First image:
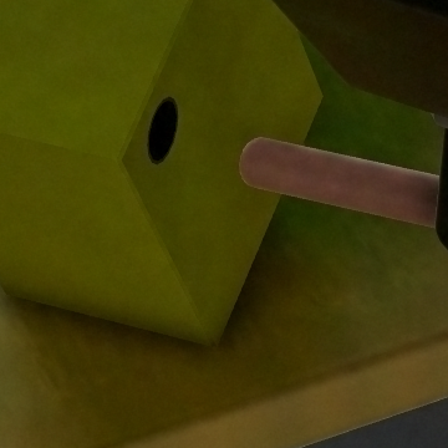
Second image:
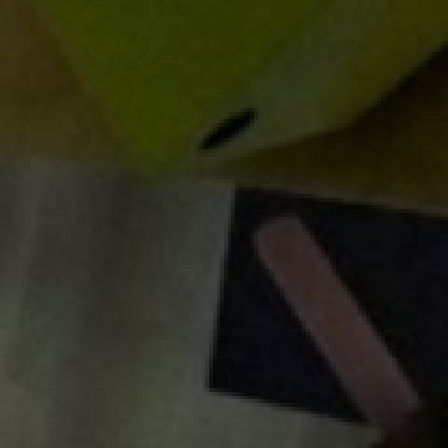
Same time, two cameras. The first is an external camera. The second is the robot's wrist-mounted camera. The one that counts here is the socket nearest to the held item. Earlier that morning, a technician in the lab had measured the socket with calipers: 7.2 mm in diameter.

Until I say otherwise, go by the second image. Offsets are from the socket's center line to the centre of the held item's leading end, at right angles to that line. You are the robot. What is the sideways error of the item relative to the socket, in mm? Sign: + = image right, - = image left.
-2.0 mm
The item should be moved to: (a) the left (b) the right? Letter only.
b
